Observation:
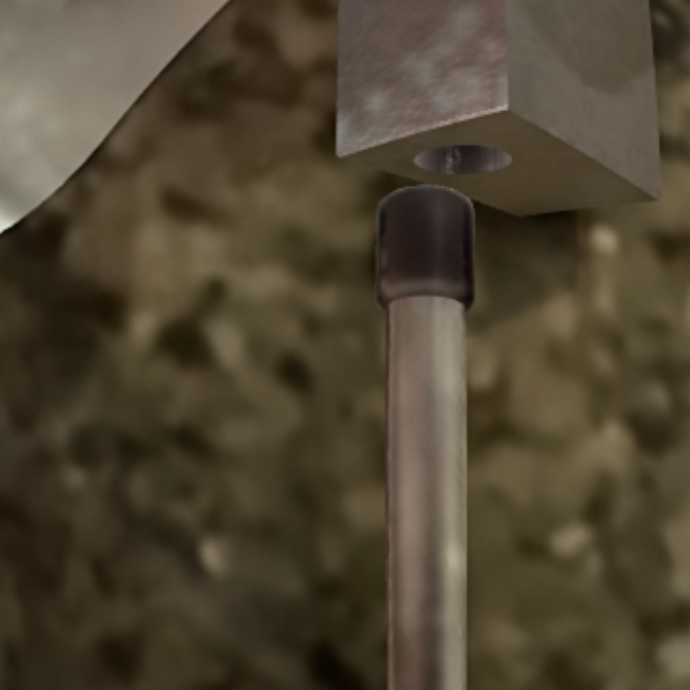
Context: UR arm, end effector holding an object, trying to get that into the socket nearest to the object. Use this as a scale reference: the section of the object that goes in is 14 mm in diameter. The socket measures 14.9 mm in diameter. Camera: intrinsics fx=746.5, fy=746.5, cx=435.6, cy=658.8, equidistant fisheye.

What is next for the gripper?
Tilt the object's tail end 12° to the far side, pivoting on its leading end. Move the object 5.7 mm right and 5.6 mm to the far side. Then slide it straight in.
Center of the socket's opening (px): [463, 160]
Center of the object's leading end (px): [425, 203]
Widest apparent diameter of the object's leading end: 97 px
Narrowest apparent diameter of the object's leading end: 42 px
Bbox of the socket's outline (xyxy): [414, 144, 511, 174]
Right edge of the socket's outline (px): [511, 161]
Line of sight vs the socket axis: 71°
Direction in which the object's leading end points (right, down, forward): [0.00, -0.99, -0.13]
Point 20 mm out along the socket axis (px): [464, 279]
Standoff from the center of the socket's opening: 9.0 mm
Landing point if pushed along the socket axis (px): [424, 149]
